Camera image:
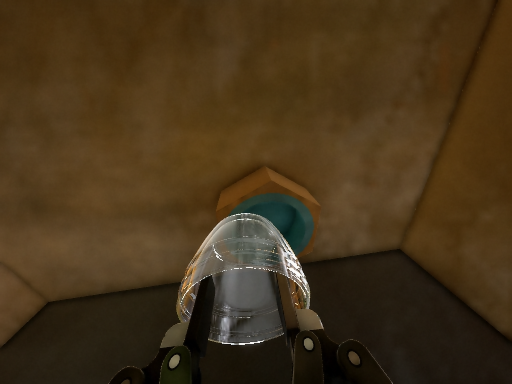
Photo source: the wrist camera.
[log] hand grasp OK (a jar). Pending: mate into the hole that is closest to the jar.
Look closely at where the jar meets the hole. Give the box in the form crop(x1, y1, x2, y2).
crop(150, 140, 350, 340)
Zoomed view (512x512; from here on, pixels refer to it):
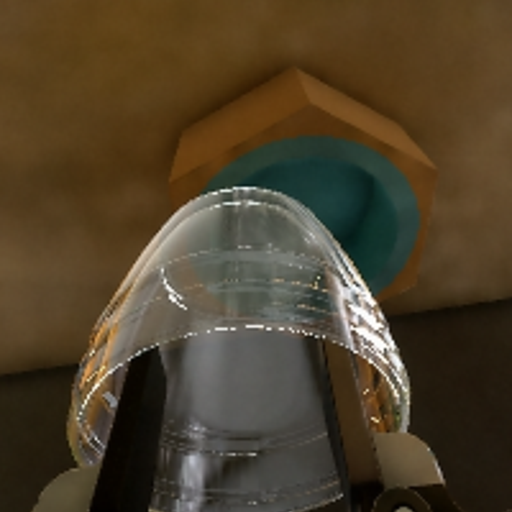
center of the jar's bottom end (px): (244, 255)
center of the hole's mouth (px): (304, 240)
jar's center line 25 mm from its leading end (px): (243, 307)
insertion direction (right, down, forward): [-0.08, -0.43, 0.90]
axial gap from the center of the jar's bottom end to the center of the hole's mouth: 12 mm
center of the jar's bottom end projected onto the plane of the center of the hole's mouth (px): (244, 234)
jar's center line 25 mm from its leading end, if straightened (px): (246, 307)

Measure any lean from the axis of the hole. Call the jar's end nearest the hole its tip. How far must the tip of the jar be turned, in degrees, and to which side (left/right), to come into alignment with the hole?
2 degrees, left

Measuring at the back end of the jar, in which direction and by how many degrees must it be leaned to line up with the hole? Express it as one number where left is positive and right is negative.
-2°

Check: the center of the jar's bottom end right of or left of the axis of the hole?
left

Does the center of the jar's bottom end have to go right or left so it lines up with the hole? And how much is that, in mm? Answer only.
25 mm right

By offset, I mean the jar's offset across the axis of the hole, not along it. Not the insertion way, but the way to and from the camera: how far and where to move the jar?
8 mm farther from the camera

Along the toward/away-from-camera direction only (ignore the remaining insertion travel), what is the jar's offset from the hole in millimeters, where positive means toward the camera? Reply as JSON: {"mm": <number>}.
{"mm": 8}
